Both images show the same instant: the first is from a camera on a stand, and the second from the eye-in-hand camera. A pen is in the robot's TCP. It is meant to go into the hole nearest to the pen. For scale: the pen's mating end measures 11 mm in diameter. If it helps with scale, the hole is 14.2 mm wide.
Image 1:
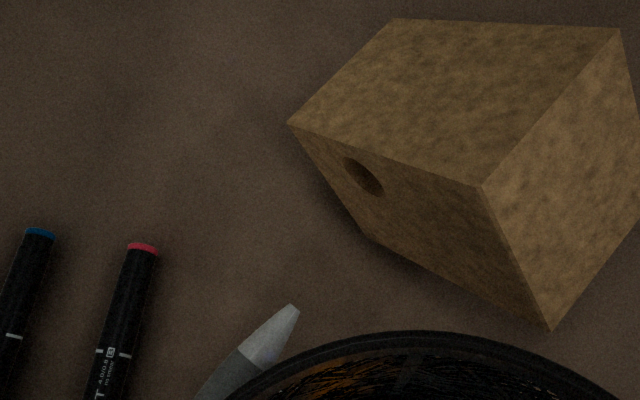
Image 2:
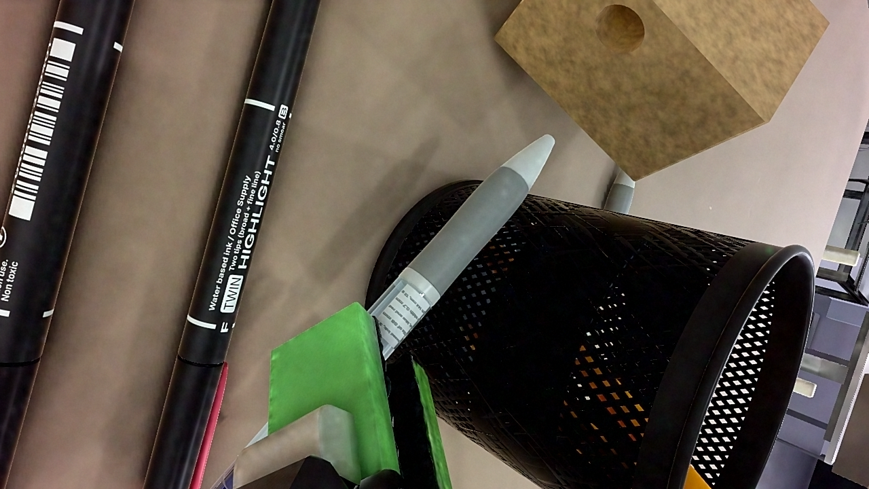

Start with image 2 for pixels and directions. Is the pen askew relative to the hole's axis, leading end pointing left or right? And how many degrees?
1.4° right

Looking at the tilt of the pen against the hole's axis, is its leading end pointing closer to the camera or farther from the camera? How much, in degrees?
6.0° closer

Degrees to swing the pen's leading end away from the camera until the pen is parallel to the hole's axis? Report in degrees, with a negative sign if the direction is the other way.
6.0

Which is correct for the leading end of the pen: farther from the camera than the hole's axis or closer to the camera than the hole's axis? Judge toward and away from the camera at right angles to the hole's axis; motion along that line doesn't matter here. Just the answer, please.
farther
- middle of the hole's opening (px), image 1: [363, 177]
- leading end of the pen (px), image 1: [295, 307]
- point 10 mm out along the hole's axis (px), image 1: [336, 205]
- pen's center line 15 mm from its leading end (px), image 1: [254, 358]
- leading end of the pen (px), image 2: [549, 138]
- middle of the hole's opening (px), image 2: [619, 29]
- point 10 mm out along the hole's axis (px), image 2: [600, 51]
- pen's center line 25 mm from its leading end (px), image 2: [490, 206]
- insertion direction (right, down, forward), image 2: [0.61, -0.71, 0.35]
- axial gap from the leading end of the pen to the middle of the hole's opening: 35 mm
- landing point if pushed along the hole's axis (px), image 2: [616, 59]
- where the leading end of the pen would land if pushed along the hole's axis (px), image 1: [390, 203]

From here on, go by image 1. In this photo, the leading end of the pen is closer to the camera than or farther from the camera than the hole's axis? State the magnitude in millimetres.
0 mm

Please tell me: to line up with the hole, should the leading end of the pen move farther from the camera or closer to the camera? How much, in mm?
0 mm

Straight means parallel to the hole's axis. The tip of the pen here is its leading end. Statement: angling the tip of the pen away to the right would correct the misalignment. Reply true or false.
true

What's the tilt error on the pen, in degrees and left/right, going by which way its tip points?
4.3° left

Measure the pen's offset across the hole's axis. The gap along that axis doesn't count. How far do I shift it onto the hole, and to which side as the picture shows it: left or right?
9 mm to the left
